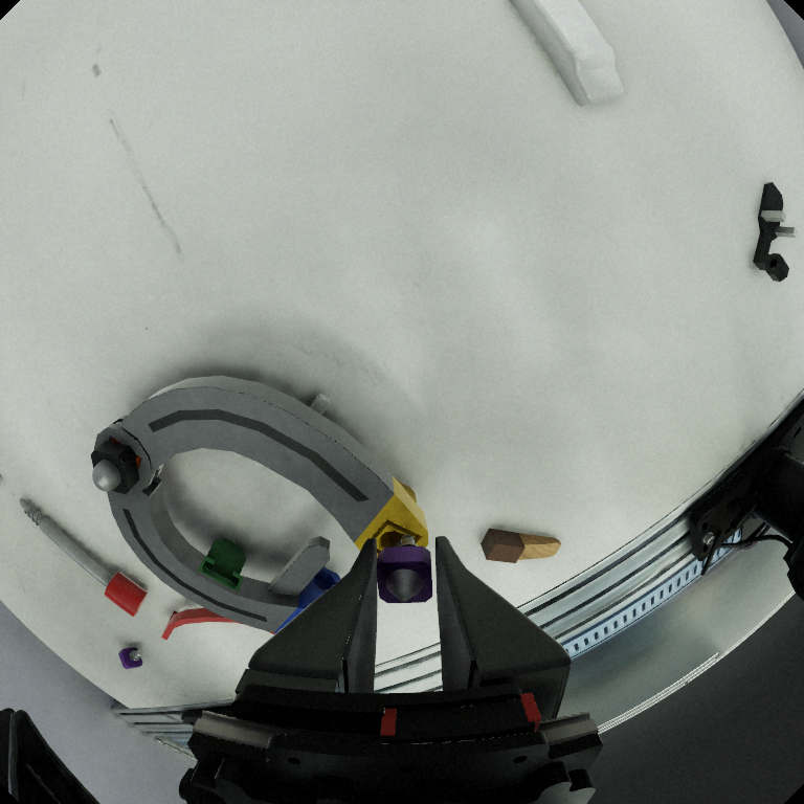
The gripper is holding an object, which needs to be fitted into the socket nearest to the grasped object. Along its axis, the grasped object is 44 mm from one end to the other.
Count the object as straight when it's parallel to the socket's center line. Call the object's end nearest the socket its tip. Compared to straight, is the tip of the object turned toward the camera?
No
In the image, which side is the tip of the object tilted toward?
Right
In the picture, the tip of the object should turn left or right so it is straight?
left
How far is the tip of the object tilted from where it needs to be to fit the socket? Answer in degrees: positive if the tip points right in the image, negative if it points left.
+6°
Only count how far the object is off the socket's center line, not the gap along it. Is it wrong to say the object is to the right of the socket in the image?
No
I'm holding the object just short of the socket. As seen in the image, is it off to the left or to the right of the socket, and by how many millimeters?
To the right, 7 mm
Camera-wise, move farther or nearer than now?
Farther
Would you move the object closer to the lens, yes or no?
No
